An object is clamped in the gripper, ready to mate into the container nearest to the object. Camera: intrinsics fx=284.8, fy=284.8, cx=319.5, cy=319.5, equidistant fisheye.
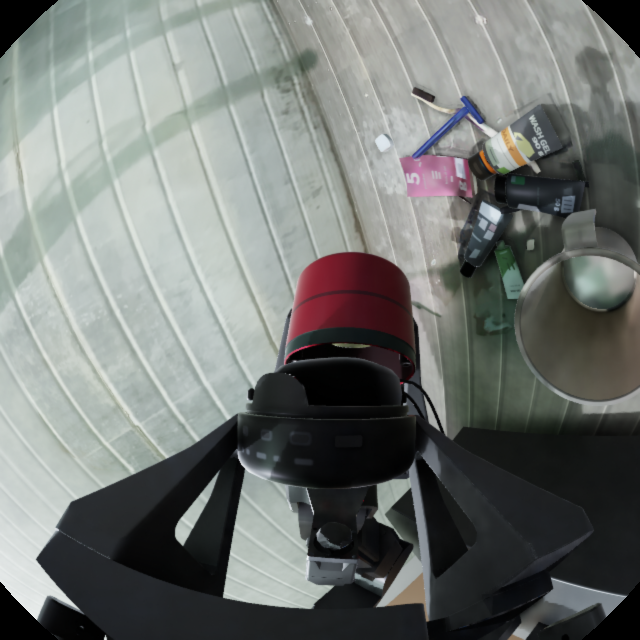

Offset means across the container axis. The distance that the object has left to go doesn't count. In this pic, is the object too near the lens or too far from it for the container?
Too near

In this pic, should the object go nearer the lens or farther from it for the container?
Farther

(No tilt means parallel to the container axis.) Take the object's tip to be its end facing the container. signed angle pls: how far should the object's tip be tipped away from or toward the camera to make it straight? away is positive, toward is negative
+14°

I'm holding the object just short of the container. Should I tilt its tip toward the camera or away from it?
Away from the camera.

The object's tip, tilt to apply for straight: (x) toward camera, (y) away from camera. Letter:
y

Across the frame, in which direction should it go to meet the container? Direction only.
right

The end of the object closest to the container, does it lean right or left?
It leans left.

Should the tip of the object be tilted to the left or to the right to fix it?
The tip should be tilted to the right.

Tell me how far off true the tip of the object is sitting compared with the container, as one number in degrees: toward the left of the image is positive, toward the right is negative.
3°
